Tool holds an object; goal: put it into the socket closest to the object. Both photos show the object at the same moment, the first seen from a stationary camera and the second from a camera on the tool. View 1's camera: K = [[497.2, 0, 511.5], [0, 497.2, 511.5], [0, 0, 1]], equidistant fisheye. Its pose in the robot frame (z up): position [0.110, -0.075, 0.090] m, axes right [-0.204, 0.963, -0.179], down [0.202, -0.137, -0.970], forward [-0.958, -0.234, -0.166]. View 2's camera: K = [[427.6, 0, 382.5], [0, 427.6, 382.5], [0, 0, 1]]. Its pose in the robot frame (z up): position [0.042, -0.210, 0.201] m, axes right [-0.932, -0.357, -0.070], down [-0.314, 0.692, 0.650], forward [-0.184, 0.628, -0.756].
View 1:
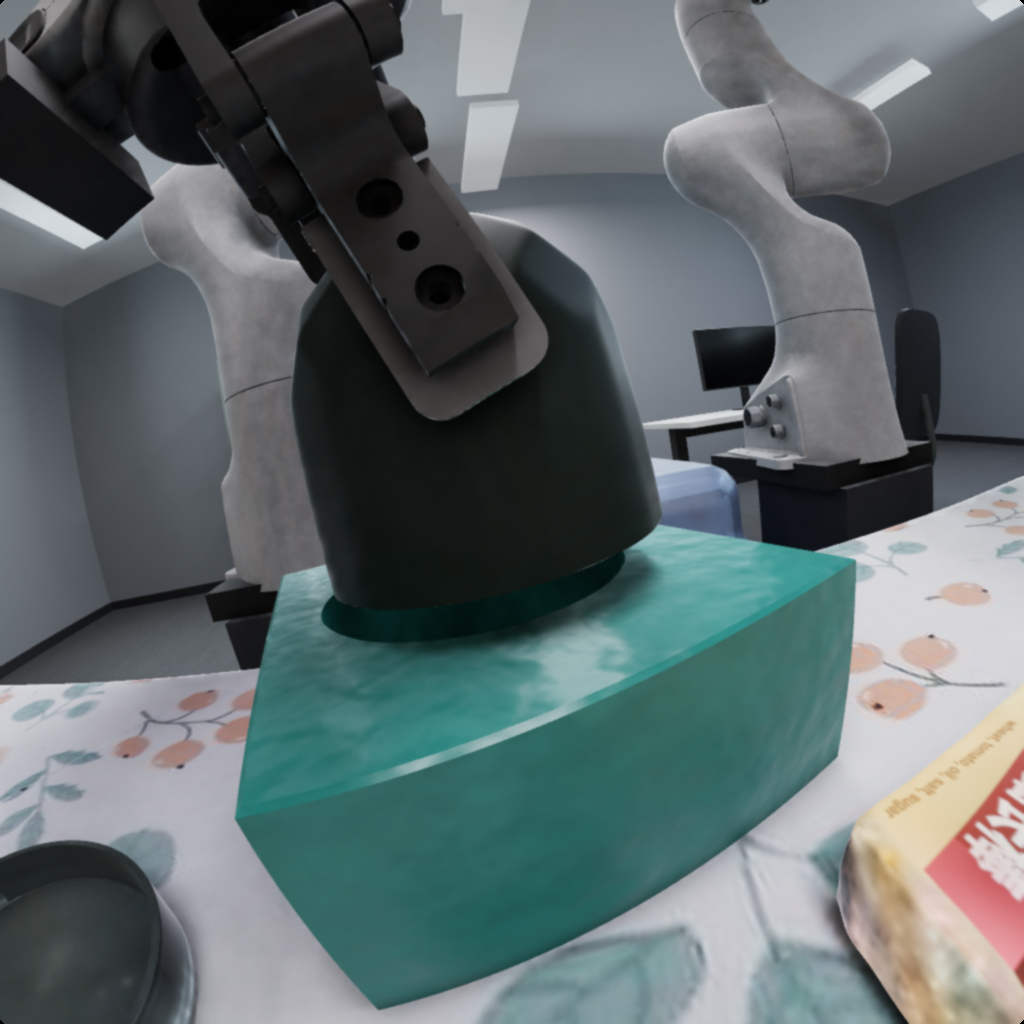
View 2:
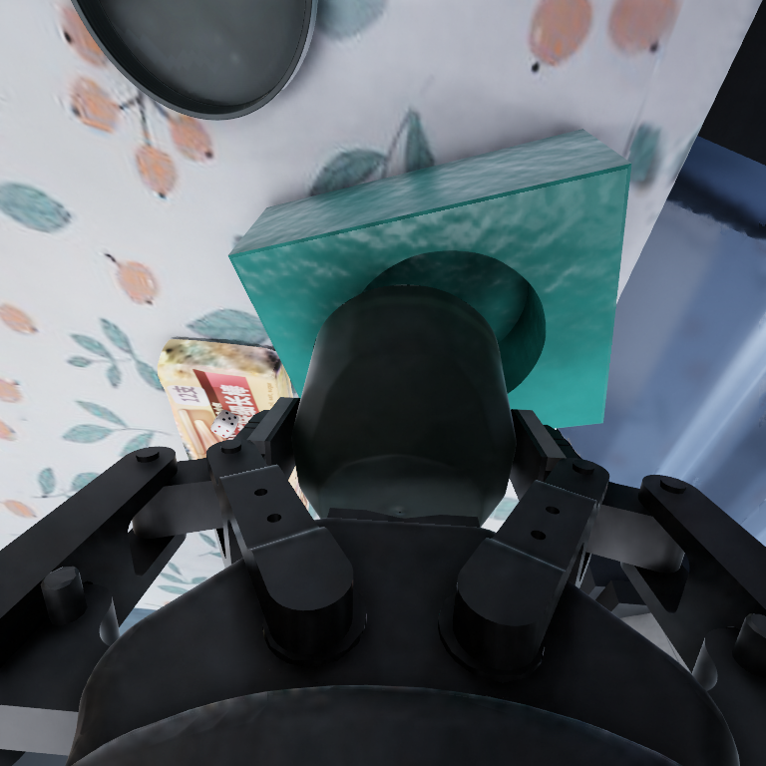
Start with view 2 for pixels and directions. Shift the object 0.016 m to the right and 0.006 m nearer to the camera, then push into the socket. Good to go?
No. Swing the object's rear end 3 degrees further from the camera, pivoting on its leading end. Then make that move, and guide it straight in.
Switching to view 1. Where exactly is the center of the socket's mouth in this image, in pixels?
(470, 575)
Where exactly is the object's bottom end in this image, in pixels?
(495, 542)
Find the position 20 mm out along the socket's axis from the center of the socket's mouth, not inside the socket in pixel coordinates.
(455, 502)
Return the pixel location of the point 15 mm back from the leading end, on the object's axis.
(479, 479)
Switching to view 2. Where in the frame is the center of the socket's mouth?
(444, 344)
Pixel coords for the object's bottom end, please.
(405, 371)
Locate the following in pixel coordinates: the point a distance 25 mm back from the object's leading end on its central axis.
(403, 412)
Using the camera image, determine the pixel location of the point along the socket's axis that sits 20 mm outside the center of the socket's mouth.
(446, 374)
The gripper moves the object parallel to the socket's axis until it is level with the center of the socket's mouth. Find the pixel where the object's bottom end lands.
(405, 355)
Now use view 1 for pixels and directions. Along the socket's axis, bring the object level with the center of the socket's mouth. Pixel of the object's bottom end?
(504, 586)
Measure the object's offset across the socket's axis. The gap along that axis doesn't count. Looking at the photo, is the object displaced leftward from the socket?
No
